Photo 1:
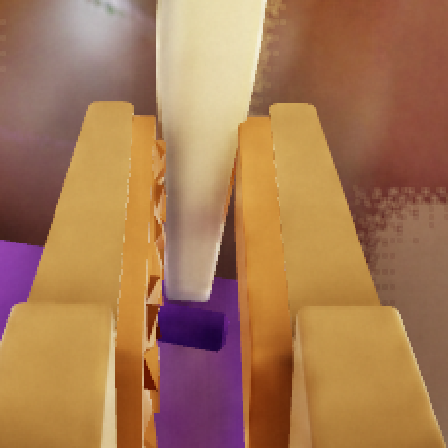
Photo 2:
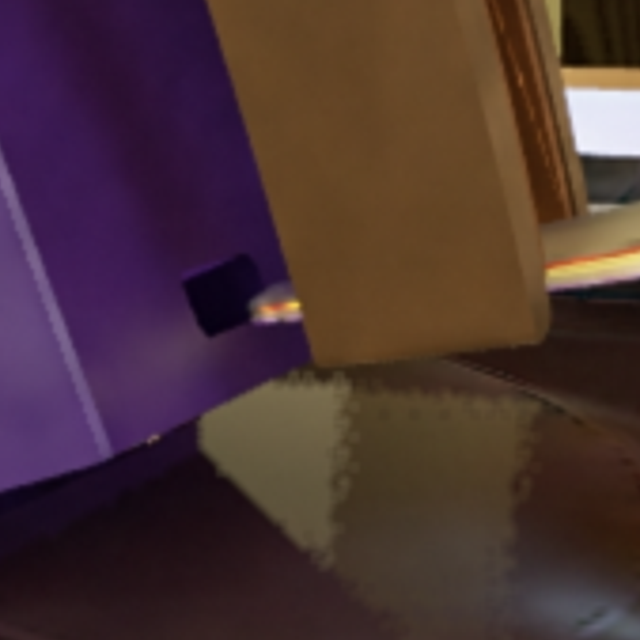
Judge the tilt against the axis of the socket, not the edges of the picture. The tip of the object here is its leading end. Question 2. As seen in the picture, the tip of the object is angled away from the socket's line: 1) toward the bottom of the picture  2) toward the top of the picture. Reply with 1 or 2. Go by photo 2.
2
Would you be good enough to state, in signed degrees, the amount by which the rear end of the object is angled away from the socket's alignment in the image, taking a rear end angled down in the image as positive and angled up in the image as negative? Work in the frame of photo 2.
+12°
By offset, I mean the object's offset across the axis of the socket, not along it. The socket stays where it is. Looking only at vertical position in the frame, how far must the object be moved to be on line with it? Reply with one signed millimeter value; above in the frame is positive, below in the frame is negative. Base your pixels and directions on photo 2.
+1.6 mm
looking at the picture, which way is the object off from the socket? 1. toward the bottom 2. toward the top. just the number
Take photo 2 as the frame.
1
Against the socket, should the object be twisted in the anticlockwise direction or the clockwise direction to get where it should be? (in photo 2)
clockwise
